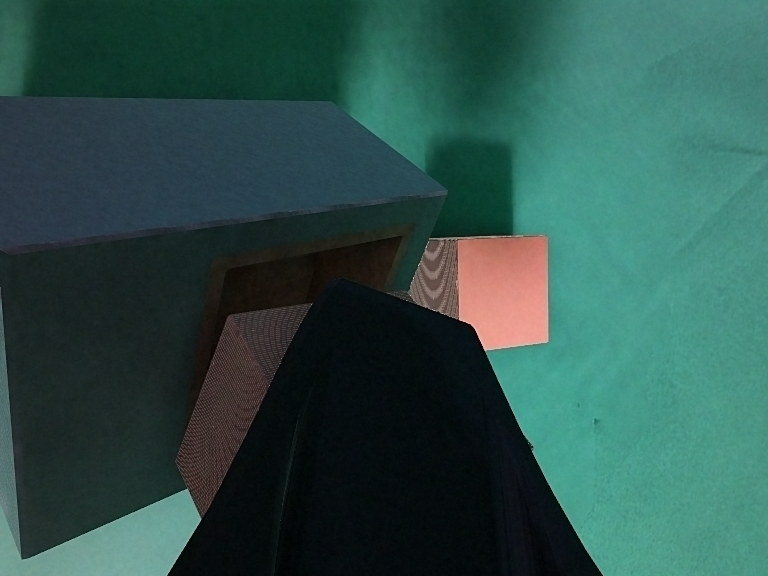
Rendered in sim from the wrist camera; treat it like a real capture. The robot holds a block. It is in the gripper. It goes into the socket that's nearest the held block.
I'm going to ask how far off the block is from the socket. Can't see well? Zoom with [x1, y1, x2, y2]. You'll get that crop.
[0, 100, 460, 560]
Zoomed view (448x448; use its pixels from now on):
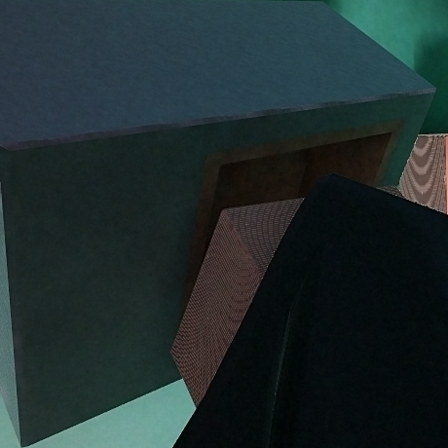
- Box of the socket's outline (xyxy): [189, 131, 392, 327]
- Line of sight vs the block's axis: 62 deg
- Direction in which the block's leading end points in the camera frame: [-0.54, -0.68, 0.50]
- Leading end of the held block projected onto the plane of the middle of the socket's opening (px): [260, 236]
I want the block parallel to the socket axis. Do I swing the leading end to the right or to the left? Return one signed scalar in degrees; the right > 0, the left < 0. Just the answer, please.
-6
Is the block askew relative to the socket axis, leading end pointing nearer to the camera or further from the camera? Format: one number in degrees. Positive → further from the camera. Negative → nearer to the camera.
-2
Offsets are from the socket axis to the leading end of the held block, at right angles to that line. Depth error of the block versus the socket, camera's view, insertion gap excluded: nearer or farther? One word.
nearer
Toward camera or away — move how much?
4.0 mm away from the camera.
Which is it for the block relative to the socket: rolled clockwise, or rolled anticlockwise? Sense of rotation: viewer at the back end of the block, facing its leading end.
Clockwise
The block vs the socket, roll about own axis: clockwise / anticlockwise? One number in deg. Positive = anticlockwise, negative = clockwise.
-4
